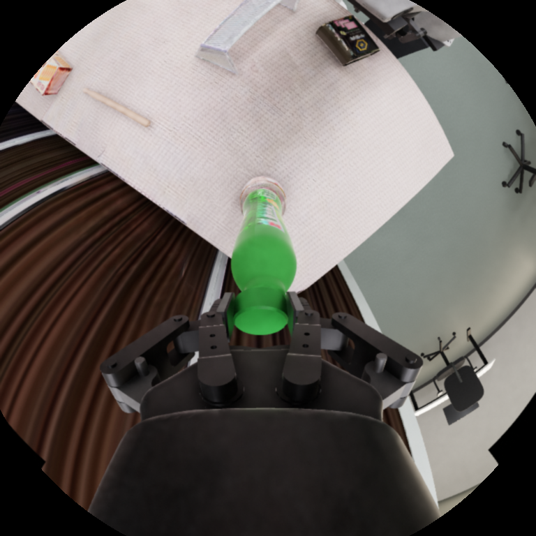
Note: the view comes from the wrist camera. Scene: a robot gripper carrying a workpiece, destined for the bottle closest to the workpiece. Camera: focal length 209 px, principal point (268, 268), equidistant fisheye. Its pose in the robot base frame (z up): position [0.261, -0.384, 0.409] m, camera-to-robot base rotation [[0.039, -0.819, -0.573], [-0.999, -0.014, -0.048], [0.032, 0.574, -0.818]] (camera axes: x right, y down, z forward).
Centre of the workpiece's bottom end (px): (260, 303)
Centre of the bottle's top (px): (265, 302)
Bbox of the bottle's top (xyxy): [244, 286, 285, 315]
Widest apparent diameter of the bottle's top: 41 px
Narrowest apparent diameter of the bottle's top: 30 px
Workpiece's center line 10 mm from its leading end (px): (260, 314)
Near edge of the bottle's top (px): (264, 286)
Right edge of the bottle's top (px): (286, 301)
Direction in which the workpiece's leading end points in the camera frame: [-0.03, -0.70, 0.71]
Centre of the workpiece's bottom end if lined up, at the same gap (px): (265, 306)
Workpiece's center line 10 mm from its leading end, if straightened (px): (260, 313)
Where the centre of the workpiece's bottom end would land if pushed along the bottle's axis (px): (260, 299)

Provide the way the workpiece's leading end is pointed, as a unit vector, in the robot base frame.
[0.16, 0.01, -0.99]

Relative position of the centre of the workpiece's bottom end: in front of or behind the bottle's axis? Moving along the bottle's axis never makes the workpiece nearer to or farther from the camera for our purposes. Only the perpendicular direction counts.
In front

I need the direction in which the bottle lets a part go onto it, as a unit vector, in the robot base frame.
[0.00, 0.00, -1.00]

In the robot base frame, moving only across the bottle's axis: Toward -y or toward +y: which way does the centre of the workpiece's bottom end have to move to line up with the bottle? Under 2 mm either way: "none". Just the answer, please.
-y

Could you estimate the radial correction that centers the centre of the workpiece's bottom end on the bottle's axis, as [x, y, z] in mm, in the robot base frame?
[-2.6, -3.8, 0.0]

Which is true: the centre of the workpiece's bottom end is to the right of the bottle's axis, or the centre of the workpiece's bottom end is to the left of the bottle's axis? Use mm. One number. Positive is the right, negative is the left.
-3.7

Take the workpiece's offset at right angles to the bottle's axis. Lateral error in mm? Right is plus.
-3.7 mm

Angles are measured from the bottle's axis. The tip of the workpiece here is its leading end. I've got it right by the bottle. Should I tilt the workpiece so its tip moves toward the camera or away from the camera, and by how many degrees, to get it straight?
Tip away from the camera, 9.5°

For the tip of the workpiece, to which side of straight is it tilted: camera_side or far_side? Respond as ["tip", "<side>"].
["tip", "camera_side"]
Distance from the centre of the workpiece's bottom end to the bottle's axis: 4.6 mm
